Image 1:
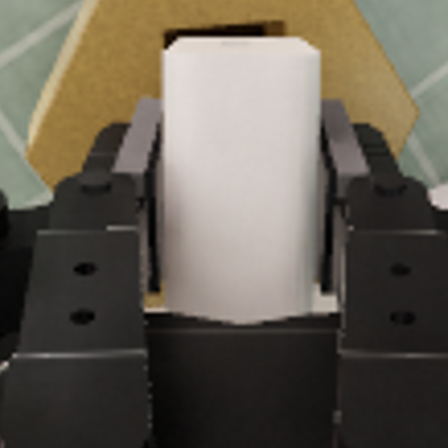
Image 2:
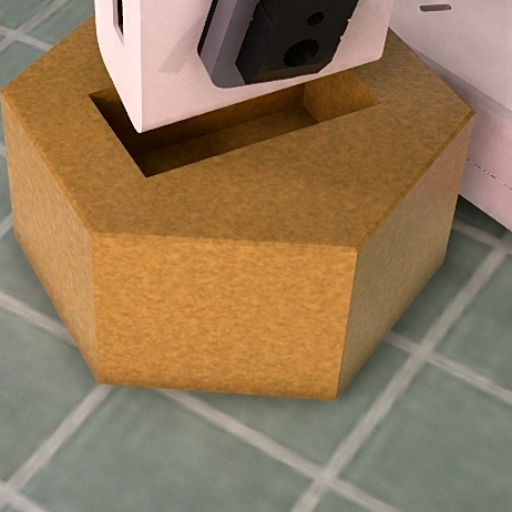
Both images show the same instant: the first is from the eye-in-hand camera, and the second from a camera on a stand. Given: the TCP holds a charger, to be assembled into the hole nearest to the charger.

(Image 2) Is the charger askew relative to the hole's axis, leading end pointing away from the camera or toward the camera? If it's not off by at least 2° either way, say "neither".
Away
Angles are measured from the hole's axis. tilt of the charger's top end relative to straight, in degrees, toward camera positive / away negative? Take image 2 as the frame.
+13°
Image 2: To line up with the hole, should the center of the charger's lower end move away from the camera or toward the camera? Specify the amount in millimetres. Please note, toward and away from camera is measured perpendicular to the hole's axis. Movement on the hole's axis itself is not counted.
0 mm
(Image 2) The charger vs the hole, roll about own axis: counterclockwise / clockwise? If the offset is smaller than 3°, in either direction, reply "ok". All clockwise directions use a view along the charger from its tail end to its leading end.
Clockwise
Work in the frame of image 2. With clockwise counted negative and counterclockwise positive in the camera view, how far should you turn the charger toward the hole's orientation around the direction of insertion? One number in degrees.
+4°
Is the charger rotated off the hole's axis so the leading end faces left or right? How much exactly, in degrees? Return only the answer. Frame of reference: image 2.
1° left
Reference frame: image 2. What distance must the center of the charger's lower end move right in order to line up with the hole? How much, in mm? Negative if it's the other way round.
0
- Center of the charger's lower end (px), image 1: (240, 148)
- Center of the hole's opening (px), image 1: (231, 136)
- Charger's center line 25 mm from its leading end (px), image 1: (240, 173)
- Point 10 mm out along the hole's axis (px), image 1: (240, 147)
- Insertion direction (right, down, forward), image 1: [-0.23, -0.17, 0.96]
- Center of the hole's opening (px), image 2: (233, 98)
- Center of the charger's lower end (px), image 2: (236, 59)
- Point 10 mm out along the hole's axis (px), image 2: (235, 58)
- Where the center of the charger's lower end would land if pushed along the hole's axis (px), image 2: (234, 98)
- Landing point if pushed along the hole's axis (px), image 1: (232, 137)
